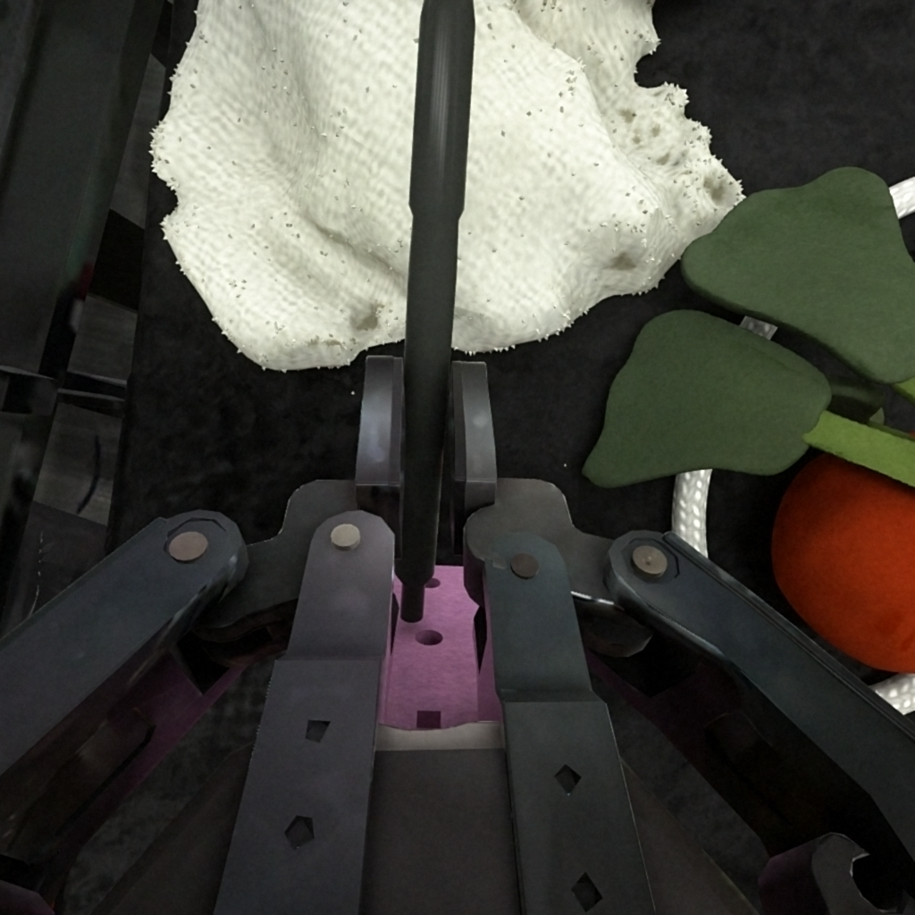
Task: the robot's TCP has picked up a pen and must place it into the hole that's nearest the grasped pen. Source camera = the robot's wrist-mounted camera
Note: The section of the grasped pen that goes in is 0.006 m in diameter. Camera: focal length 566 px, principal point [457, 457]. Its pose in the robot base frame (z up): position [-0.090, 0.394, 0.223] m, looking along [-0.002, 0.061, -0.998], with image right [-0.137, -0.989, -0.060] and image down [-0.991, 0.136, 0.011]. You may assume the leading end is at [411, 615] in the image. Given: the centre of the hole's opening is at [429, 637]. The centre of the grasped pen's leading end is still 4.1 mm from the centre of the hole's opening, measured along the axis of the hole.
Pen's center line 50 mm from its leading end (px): [423, 429]
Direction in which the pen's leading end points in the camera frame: [-0.08, 0.93, 0.35]
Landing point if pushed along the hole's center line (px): [410, 629]
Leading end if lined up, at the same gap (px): [429, 622]
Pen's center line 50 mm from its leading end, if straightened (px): [421, 424]

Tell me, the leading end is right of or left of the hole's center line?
Left

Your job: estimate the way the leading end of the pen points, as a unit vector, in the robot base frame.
[-0.92, 0.23, -0.33]

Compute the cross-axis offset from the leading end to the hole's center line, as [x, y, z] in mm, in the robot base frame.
[-1.7, -4.8, 2.5]

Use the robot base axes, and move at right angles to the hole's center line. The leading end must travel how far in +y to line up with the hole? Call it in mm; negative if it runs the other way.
-4.8

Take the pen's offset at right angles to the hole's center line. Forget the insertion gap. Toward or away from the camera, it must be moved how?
Toward the camera

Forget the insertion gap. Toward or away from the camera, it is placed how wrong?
Too far away from the camera

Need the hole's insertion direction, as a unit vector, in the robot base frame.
[-0.95, 0.21, -0.24]

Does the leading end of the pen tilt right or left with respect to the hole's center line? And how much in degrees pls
Left, 0.5°

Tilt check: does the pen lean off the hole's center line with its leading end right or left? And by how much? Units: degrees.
Left, 0.5°

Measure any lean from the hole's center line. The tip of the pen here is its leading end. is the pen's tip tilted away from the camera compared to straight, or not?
yes

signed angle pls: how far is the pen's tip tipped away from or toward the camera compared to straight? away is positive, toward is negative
+5.5°
